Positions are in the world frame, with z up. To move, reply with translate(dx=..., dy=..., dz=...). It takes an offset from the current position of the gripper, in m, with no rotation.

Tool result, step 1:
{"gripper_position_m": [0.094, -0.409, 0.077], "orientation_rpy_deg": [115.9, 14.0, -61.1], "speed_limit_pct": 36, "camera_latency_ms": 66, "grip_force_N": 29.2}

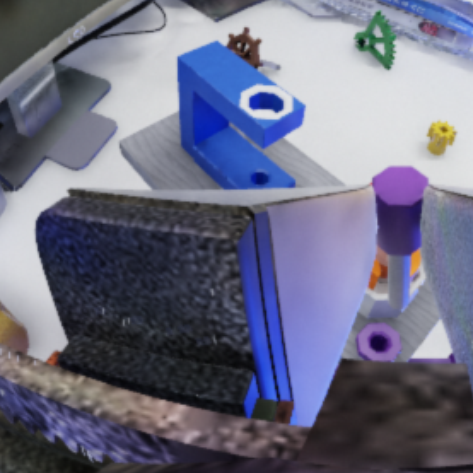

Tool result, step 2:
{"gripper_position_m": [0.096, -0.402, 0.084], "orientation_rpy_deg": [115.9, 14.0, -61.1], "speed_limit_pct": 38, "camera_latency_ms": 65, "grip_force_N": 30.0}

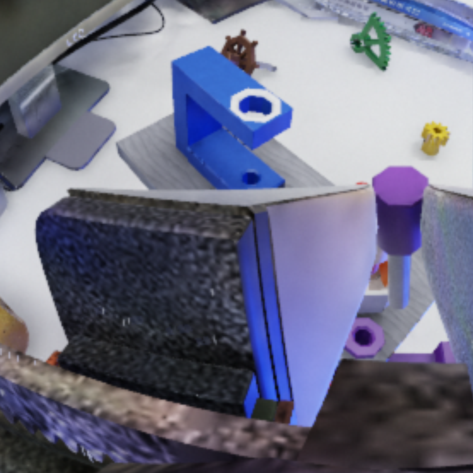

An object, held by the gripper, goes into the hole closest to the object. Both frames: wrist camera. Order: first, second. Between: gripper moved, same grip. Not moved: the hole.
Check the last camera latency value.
65 ms

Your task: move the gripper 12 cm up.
translate(dx=0.000, dy=0.000, dz=0.120)

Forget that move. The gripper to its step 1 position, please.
translate(dx=-0.002, dy=-0.007, dz=-0.007)
